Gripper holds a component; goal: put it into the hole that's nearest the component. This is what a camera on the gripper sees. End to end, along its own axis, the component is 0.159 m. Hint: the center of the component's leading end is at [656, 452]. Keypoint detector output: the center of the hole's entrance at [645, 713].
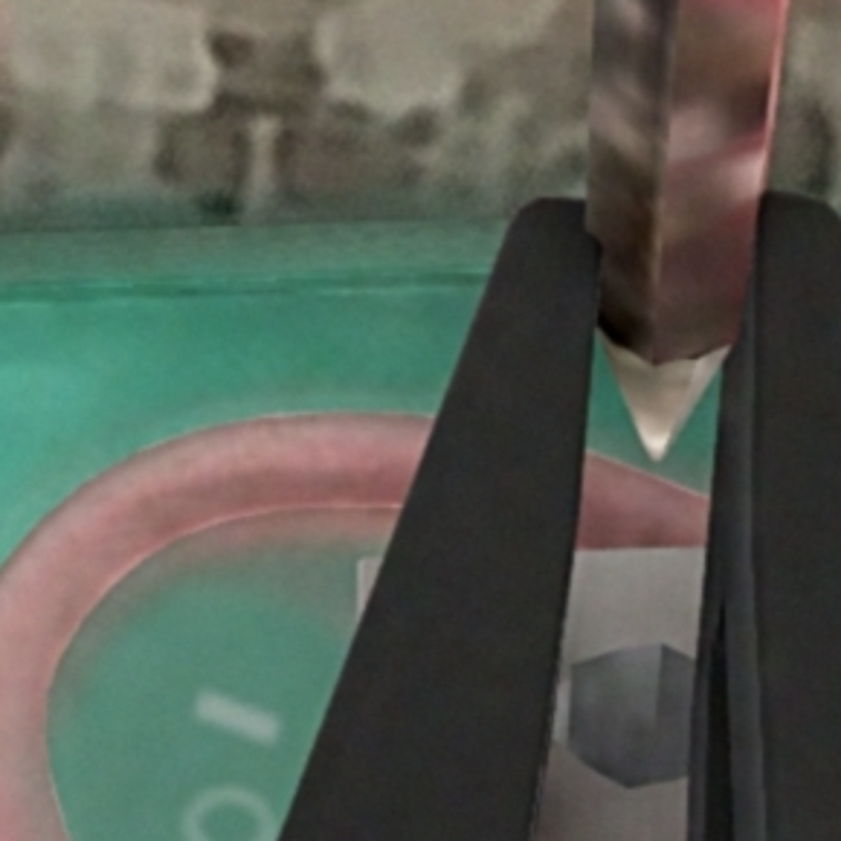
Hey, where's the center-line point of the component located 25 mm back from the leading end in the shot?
[686, 81]
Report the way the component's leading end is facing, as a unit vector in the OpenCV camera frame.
[-0.11, 0.65, 0.75]
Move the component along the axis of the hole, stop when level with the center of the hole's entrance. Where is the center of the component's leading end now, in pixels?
[638, 672]
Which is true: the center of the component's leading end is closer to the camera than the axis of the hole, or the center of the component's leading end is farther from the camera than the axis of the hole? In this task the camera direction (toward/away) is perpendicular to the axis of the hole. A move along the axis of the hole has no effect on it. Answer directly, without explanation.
farther
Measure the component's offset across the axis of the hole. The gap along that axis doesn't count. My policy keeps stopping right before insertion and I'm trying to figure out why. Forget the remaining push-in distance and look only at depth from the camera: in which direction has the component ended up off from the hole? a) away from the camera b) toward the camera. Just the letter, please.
a
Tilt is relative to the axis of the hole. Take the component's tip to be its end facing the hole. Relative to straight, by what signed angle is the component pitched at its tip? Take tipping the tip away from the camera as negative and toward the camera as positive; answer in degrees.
-14°
